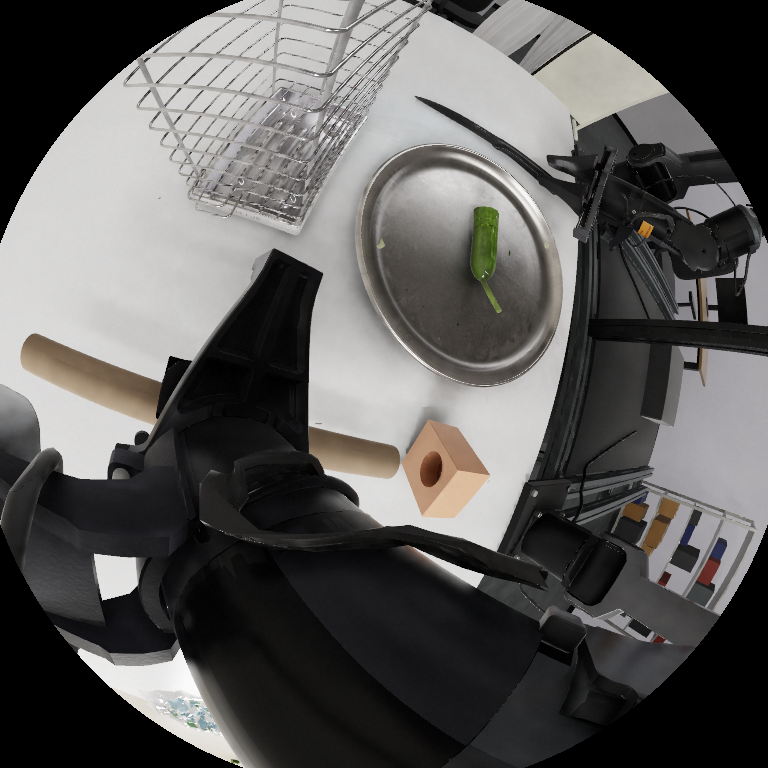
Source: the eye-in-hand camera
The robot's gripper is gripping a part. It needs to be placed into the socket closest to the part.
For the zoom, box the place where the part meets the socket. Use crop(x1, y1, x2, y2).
crop(280, 360, 500, 580)
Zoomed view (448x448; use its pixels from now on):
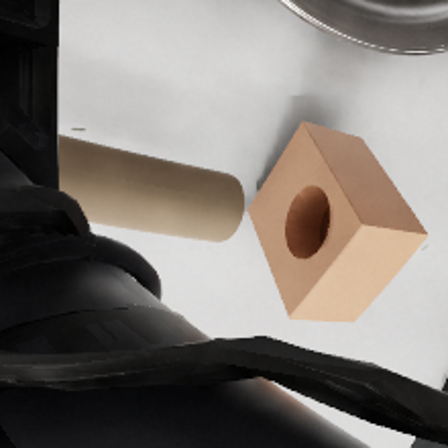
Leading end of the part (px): (227, 208)
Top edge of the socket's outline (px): (313, 185)
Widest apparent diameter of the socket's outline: 75 px
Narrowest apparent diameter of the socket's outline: 44 px
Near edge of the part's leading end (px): (246, 212)
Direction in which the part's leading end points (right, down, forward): [0.84, 0.28, 0.47]
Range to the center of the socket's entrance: 22.6 cm
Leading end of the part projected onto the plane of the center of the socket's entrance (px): (301, 222)
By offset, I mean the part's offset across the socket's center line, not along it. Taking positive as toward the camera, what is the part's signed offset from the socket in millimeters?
-3 mm
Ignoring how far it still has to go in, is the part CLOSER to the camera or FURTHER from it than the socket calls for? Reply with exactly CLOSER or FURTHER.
FURTHER
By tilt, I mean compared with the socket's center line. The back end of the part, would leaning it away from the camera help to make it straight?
Yes
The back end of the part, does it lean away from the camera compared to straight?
No
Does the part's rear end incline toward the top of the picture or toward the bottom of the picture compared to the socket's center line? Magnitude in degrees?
1.4 degrees down
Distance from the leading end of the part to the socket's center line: 4 mm
